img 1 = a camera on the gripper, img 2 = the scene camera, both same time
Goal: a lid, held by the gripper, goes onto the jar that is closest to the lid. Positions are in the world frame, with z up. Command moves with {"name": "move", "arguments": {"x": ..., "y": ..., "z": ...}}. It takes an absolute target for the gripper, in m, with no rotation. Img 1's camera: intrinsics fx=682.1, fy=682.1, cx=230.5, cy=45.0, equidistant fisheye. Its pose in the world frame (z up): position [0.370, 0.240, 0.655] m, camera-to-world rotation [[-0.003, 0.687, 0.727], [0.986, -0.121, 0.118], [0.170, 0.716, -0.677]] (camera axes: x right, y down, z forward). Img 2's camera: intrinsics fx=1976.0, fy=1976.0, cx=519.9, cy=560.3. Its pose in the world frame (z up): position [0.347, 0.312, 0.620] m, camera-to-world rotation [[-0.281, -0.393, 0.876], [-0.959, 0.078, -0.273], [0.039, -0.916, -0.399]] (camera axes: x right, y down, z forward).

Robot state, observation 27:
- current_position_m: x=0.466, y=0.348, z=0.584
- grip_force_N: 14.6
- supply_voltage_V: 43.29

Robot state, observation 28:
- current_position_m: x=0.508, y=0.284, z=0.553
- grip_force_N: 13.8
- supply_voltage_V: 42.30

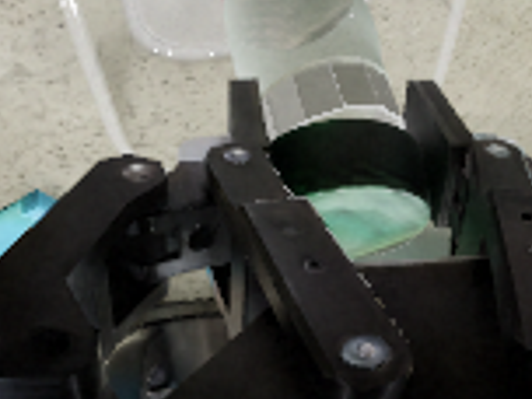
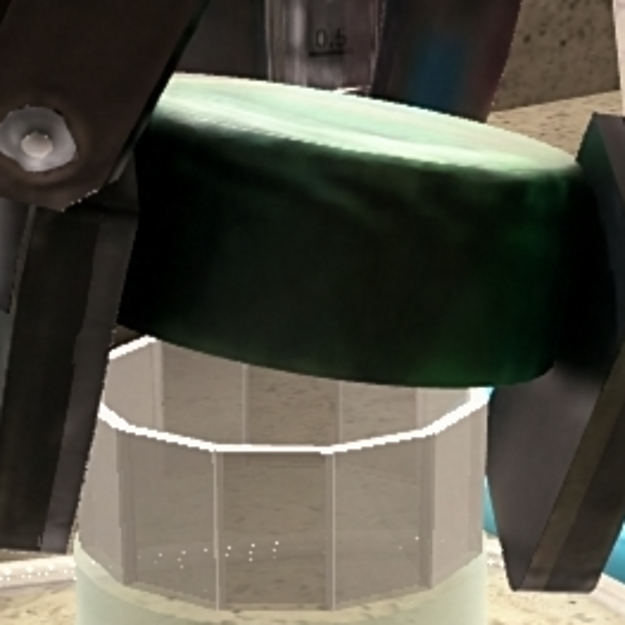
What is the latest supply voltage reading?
42.30 V

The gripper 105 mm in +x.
{"name": "move", "arguments": {"x": 0.613, "y": 0.284, "z": 0.553}}
